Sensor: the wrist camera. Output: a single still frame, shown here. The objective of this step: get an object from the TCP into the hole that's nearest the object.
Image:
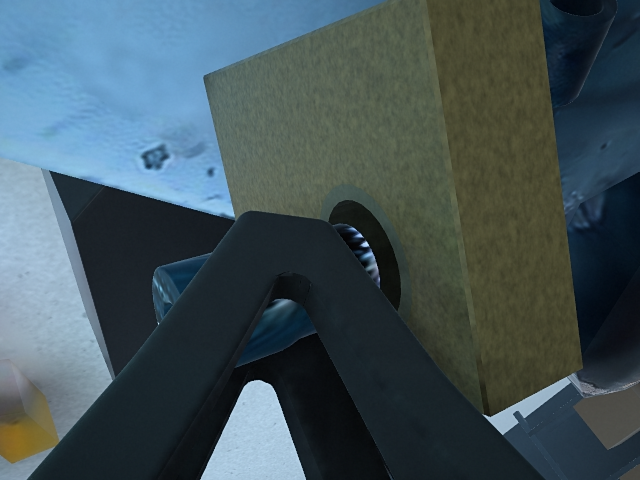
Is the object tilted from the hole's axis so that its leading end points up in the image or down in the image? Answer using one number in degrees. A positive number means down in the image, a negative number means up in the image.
1.4

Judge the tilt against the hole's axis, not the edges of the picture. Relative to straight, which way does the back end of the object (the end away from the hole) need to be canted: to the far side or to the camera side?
Far side

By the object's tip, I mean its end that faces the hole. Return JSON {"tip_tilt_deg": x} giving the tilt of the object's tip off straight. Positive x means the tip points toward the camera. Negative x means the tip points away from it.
{"tip_tilt_deg": -3.4}

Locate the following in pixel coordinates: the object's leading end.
(352, 268)

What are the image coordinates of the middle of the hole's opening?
(361, 263)

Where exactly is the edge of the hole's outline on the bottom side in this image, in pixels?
(382, 325)

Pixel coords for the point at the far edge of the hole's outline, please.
(333, 272)

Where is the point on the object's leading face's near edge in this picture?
(377, 260)

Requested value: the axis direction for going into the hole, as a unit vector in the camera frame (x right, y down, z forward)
[0.86, -0.27, 0.44]

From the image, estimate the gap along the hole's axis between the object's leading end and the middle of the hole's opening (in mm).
2.0 mm

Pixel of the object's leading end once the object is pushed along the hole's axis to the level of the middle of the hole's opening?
(361, 265)
